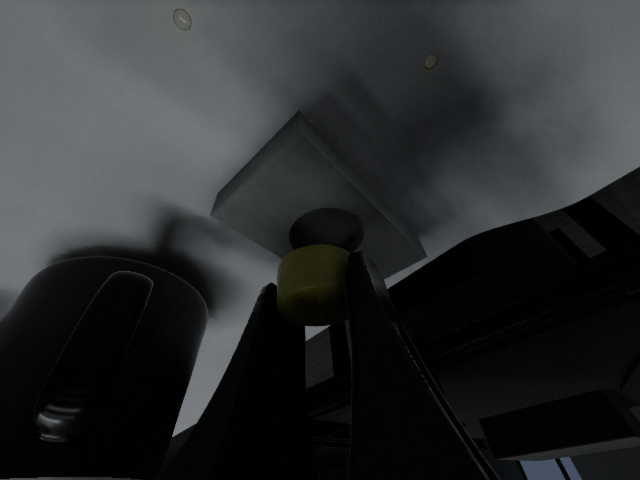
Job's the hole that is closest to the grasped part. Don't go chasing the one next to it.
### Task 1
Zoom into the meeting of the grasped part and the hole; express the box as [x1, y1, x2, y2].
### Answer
[250, 170, 410, 330]
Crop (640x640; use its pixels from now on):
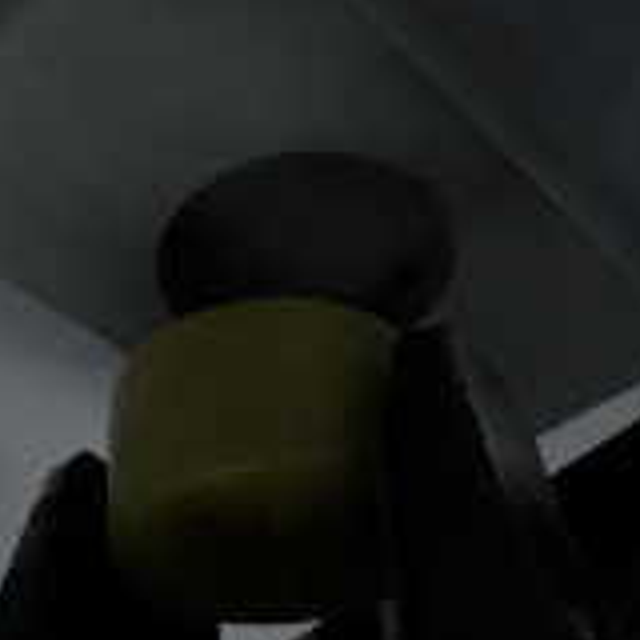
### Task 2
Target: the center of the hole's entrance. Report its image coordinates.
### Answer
[306, 269]
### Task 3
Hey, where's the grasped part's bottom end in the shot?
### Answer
[270, 403]
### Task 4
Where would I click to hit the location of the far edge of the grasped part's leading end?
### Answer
[281, 489]
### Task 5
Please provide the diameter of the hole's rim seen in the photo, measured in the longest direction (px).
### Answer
303 px
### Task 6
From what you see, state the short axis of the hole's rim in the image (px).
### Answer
214 px
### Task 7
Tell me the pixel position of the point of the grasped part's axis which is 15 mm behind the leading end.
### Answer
[279, 539]
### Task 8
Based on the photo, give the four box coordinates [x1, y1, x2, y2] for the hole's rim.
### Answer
[155, 150, 455, 366]
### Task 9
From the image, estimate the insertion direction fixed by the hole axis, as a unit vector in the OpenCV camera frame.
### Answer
[-0.07, -0.71, 0.70]
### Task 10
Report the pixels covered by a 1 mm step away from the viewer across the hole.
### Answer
6.2
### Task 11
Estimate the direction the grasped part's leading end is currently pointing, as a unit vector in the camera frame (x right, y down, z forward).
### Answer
[-0.06, -0.73, 0.68]
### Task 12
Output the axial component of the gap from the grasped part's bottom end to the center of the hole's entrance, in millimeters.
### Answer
21.1 mm
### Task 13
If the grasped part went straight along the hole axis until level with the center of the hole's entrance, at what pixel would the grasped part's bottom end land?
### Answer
[259, 254]
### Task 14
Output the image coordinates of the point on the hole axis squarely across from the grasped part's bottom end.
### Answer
[324, 417]
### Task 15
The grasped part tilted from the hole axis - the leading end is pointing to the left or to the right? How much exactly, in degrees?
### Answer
0°
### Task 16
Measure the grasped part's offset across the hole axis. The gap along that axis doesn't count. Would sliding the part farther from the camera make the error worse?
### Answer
No
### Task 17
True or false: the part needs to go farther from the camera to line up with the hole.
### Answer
True
